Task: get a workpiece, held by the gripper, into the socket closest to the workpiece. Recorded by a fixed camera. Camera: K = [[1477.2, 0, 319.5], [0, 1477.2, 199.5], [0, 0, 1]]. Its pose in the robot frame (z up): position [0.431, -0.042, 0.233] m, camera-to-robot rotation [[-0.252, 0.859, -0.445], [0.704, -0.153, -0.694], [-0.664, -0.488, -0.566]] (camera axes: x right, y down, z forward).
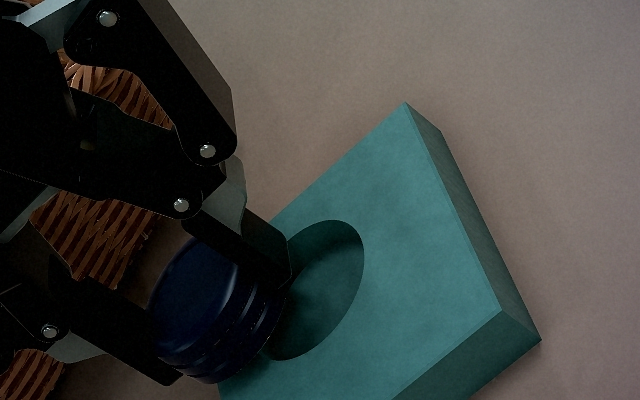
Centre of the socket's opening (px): (304, 288)
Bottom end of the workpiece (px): (238, 317)
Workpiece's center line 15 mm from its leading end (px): (200, 294)
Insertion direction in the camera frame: [0.66, 0.49, 0.57]
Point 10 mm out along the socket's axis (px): (281, 273)
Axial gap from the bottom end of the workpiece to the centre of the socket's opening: 0.004 m
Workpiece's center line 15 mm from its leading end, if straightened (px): (203, 295)
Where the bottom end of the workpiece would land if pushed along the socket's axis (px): (247, 323)

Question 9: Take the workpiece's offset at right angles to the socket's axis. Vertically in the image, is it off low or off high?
Low

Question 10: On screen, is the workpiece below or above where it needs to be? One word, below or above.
below

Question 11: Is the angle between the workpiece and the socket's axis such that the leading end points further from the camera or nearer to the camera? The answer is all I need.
Nearer

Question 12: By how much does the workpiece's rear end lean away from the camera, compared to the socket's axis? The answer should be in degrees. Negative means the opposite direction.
5

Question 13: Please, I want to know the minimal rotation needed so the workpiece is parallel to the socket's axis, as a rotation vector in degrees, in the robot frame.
[-5, 2, 0]

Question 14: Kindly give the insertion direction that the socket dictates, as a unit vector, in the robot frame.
[0.00, 0.00, -1.00]

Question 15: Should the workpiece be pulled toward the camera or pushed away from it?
pulled

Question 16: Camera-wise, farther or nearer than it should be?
Farther

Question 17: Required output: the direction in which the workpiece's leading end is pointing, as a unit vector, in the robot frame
[0.03, 0.08, -1.00]
